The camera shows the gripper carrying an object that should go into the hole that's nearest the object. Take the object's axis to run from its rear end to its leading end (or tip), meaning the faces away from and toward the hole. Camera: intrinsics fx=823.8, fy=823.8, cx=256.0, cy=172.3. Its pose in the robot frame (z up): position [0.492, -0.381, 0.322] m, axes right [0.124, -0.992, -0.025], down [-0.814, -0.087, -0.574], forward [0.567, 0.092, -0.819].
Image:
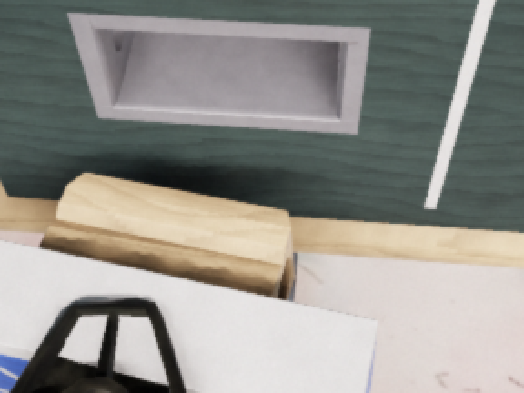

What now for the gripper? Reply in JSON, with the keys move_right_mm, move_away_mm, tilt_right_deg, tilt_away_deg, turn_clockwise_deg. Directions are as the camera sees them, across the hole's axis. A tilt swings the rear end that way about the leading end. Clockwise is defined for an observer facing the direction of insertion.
{"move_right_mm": 1.7, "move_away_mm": -15.8, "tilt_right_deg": 9, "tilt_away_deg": -3, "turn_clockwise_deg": 3}

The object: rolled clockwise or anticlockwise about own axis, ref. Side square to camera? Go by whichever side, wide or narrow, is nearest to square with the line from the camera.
Anticlockwise

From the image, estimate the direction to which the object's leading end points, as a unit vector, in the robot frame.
[0.99, -0.14, 0.04]

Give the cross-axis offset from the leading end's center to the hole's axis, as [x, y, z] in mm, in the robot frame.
[0.0, -4.4, 15.2]

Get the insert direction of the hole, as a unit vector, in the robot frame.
[1.00, 0.02, 0.01]

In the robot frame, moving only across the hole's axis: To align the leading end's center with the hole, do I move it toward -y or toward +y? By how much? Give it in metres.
-y, 0.004 m

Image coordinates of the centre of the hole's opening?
(222, 77)

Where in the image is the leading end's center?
(190, 212)

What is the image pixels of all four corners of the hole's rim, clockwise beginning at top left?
(94, 30), (344, 43), (338, 119), (115, 106)

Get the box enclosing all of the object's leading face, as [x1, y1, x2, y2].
[80, 169, 295, 254]

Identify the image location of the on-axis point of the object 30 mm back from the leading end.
(134, 369)

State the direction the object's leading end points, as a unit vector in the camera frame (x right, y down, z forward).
[0.26, -0.82, 0.52]

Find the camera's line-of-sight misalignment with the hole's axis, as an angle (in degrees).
50°

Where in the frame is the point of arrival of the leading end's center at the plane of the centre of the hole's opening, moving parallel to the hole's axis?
(204, 128)
